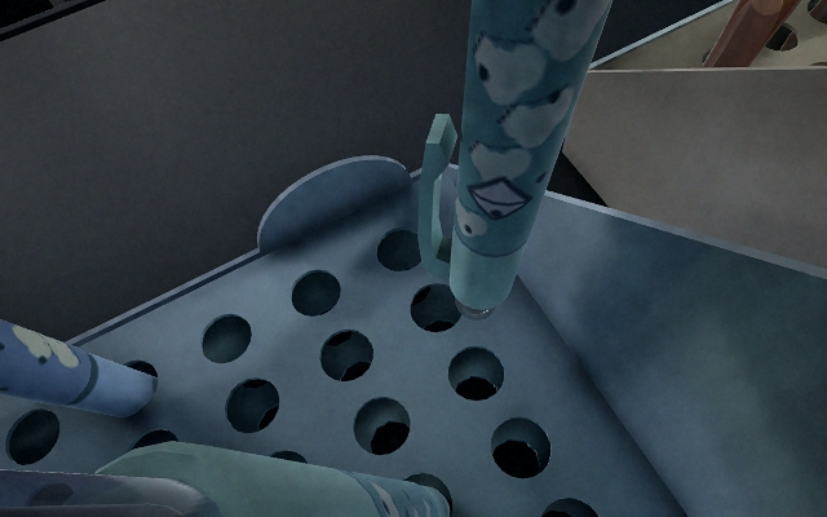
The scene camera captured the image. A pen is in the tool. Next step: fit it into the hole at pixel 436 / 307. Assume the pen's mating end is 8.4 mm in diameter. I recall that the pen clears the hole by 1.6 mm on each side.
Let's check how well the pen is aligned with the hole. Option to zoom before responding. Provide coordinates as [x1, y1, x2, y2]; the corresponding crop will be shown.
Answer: [380, 160, 620, 400]
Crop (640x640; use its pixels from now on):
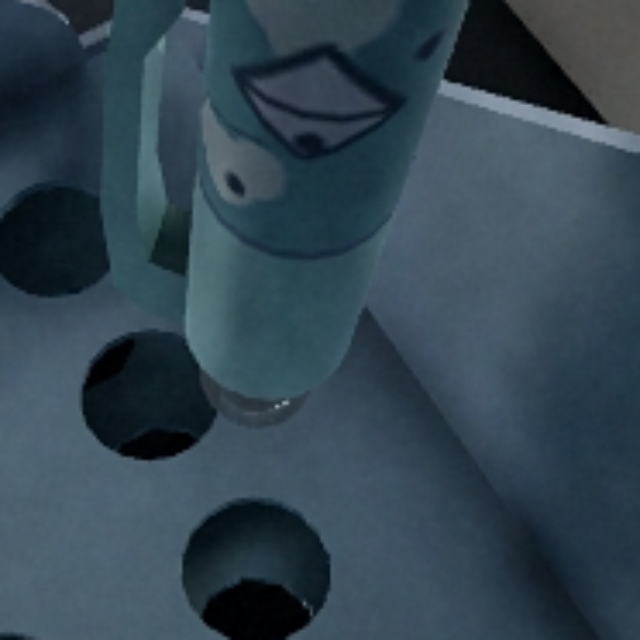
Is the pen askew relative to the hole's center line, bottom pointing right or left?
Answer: left
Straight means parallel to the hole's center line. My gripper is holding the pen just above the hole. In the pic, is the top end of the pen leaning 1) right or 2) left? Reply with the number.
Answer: 1
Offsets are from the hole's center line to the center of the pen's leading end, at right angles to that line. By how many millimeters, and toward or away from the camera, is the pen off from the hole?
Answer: 4.4 mm toward the camera.
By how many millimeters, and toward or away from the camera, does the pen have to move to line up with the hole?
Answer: 4.4 mm away from the camera.
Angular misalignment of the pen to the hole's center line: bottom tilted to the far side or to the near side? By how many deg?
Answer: far side, 6°
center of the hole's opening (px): (150, 394)
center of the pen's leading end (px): (254, 380)
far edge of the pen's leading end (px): (252, 327)
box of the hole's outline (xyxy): [80, 331, 220, 460]
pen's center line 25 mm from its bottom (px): (283, 249)
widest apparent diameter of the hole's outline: 140 px
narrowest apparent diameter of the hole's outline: 129 px
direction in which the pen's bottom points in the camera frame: [0.03, 0.38, 0.92]
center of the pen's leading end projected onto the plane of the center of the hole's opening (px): (252, 440)
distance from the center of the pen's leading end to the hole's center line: 9.4 mm
